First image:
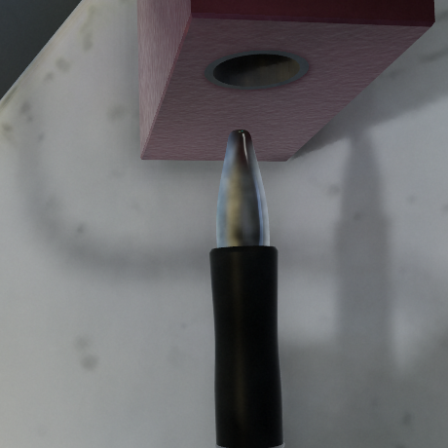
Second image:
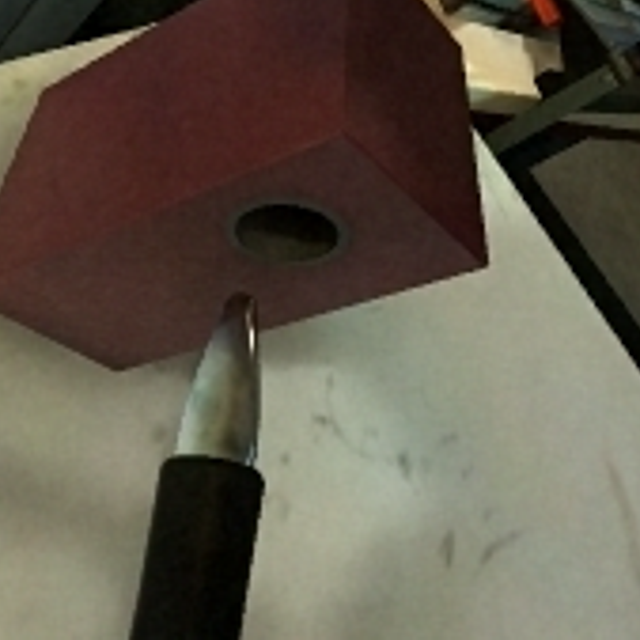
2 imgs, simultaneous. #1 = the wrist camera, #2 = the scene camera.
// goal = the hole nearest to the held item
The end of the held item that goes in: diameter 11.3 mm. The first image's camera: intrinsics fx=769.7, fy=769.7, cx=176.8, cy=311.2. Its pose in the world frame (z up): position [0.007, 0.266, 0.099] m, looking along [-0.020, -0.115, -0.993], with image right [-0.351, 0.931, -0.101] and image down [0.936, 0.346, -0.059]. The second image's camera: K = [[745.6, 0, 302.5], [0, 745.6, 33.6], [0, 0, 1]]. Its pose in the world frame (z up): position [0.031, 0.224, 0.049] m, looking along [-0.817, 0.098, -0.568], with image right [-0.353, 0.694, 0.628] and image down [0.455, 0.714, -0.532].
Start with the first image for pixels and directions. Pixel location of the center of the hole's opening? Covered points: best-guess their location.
(256, 71)
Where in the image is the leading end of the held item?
(239, 131)
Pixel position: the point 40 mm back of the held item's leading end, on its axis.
(249, 376)
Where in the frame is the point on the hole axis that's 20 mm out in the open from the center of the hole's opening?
(260, 196)
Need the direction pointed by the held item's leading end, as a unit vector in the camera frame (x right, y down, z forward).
[-0.04, -1.00, -0.01]
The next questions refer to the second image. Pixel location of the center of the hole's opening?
(286, 234)
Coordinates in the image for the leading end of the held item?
(242, 296)
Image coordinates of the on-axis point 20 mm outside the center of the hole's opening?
(272, 393)
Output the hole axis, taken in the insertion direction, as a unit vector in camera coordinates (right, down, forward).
[0.07, -0.69, 0.72]
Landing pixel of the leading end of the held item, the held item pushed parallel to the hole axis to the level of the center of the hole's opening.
(250, 237)
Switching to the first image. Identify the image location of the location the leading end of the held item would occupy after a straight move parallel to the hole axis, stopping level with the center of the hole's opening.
(237, 81)
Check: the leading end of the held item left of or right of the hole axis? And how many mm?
left, 3.0 mm
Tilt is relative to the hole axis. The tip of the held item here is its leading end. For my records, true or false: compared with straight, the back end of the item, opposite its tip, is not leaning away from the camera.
False
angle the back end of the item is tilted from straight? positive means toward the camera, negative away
-4°
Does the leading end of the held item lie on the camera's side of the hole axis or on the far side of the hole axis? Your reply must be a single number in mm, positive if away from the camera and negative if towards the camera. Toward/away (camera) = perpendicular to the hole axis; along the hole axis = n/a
4.0
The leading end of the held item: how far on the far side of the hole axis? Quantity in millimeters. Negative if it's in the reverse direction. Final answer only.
4.0
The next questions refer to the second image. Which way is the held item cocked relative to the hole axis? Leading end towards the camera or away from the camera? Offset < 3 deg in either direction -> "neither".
towards
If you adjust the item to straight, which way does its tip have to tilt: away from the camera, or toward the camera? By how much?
Away from the camera, 4 degrees
